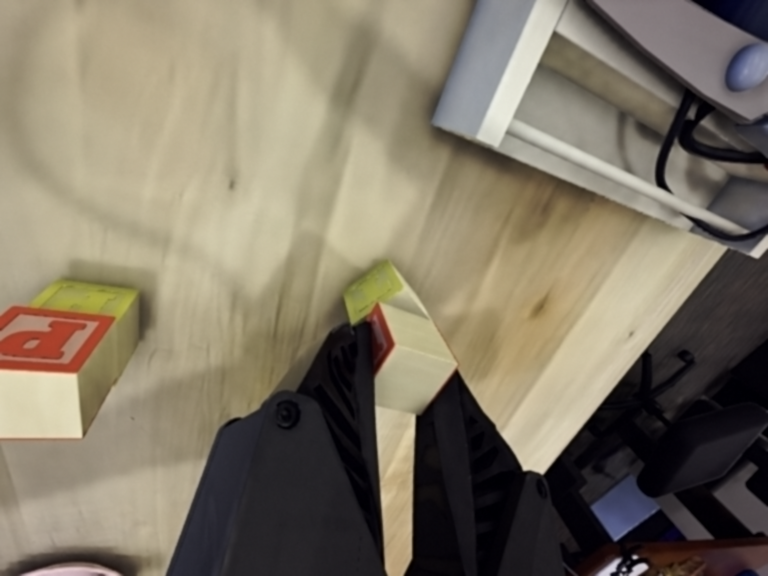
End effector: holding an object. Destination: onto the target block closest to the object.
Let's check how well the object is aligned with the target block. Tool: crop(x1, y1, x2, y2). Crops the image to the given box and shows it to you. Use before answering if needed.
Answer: crop(280, 270, 480, 470)
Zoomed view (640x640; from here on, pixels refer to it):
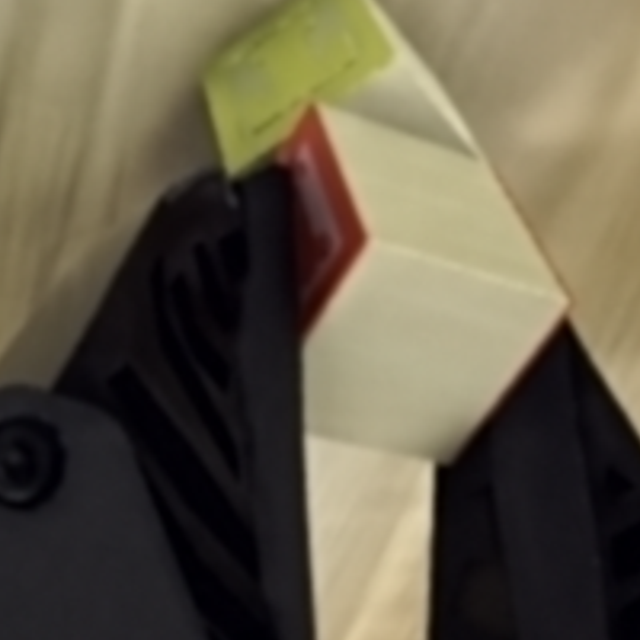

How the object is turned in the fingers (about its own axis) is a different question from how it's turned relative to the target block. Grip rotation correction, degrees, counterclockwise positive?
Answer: -8°

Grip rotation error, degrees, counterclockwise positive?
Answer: +8°

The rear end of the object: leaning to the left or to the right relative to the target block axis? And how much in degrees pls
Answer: 1° left

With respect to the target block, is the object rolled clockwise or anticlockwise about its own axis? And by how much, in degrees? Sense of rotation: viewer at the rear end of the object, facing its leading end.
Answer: 26° anticlockwise

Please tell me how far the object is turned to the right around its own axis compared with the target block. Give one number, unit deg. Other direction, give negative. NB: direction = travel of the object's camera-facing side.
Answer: -26

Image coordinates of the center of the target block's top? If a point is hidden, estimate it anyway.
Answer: [369, 179]

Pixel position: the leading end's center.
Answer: [354, 213]

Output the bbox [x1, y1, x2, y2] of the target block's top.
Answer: [227, 54, 499, 289]

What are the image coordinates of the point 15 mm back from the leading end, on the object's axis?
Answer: [381, 284]

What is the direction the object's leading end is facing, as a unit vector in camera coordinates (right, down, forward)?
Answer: [-0.22, -0.49, 0.84]

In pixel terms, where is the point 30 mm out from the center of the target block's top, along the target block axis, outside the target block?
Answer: [434, 325]

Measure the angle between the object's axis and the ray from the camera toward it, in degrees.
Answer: 41

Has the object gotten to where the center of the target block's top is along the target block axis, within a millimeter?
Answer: no

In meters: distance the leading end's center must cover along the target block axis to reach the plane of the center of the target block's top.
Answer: 0.0060 m

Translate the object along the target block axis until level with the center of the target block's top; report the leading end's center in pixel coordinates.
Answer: [343, 187]

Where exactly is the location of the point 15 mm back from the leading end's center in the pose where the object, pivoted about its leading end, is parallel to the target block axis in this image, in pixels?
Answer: [383, 286]
